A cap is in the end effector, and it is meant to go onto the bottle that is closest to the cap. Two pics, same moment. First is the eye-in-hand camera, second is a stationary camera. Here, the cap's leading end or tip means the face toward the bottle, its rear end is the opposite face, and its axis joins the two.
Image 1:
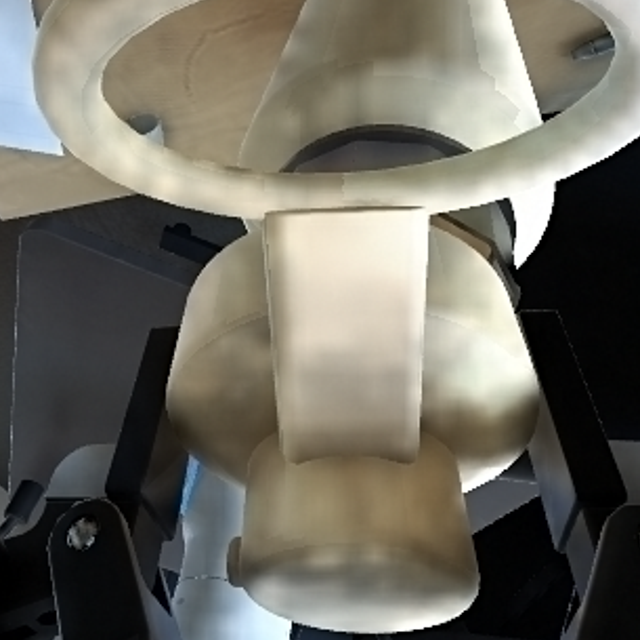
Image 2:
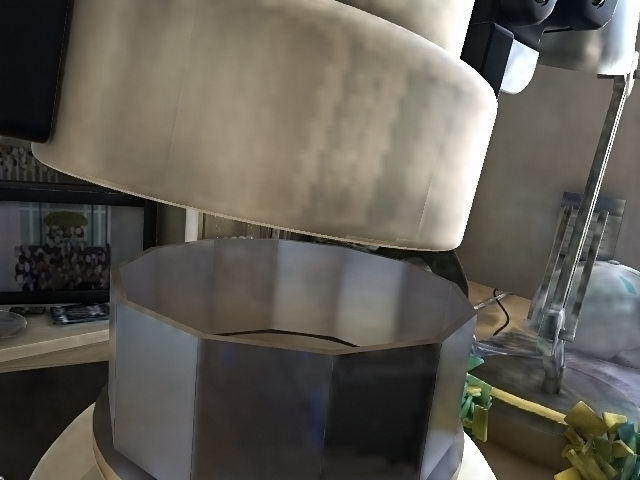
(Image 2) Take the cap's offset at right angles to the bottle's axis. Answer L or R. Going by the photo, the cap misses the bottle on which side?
L

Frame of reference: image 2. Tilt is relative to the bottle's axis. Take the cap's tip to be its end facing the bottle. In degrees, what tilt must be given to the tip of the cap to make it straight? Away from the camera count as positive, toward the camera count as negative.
+3°

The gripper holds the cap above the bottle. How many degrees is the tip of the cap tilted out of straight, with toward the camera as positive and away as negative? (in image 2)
+3°

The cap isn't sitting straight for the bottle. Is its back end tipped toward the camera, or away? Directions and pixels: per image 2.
Away

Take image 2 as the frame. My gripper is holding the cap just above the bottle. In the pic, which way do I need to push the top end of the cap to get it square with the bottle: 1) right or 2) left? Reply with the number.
2
